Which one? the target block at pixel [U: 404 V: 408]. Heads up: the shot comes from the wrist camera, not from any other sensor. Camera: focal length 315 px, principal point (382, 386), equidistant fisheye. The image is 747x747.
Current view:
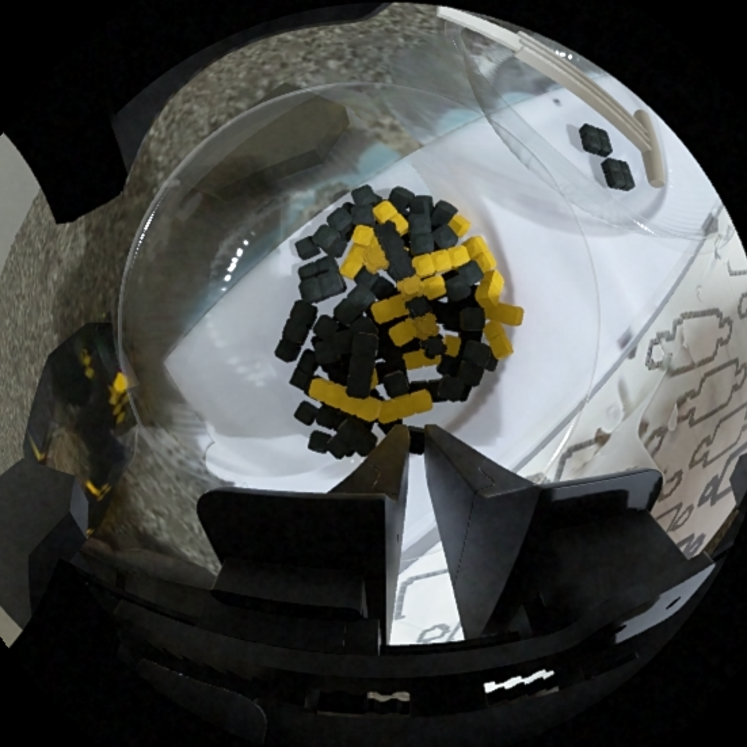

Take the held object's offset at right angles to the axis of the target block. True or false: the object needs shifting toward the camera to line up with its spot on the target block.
True

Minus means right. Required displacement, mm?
2.4 mm
